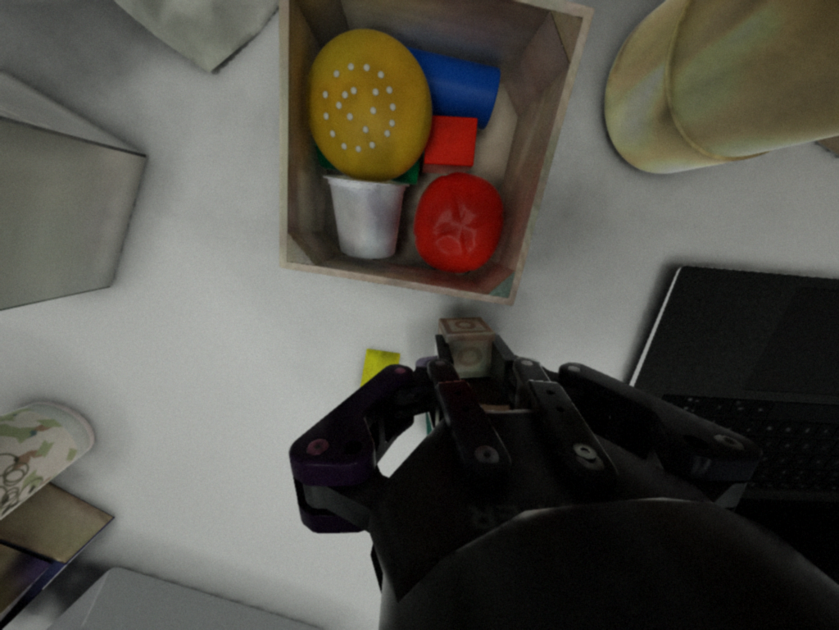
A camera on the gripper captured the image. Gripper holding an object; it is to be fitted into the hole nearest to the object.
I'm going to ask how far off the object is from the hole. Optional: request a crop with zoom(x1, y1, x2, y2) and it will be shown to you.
zoom(400, 290, 580, 470)
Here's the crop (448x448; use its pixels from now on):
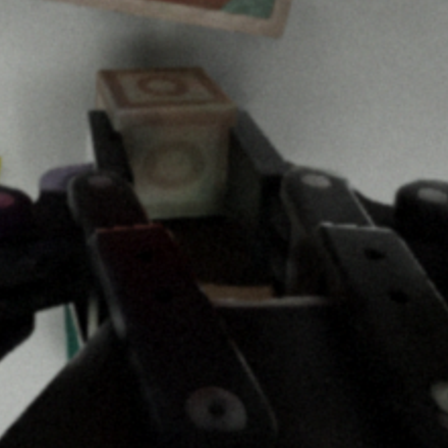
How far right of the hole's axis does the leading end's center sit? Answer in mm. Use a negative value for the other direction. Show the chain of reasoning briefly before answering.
Leading end at [157, 189], hole at [212, 199]
Gap along the axis ≈ 2.4 mm
Pushed straight in, it lands at [156, 197]
Its miss has a component of 55.9 px left
Scale that way ≈ 3.88 px/mm
Offset = 55.9 / 3.88 = 14.4 mm
Final answer: -14.4
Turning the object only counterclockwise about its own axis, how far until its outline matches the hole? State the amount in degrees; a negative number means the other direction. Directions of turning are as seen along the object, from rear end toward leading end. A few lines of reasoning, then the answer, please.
Across its leading end, its midline runs from [102, 192] to [210, 186]
Matched to the hole, that would run from [102, 189] to [212, 189]
So it's rolled about 5° counterclockwise
Final answer: -5
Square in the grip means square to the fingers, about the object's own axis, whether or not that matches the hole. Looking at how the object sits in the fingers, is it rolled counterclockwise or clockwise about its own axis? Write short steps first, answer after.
Across its leading end, its midline runs from [102, 192] to [210, 186]
Square in the fingers, that would run from [102, 189] to [212, 188]
So it's rolled about 5° counterclockwise
Final answer: Counterclockwise
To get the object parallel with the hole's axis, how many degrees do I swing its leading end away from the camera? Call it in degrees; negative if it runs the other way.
0
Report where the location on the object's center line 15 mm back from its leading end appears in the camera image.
[159, 137]
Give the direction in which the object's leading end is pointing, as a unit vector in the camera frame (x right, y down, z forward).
[0.01, 0.95, 0.32]
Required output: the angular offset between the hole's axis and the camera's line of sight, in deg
60
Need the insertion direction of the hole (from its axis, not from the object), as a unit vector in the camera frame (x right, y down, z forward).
[0.00, 0.95, 0.32]
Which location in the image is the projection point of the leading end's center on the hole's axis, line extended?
[213, 191]
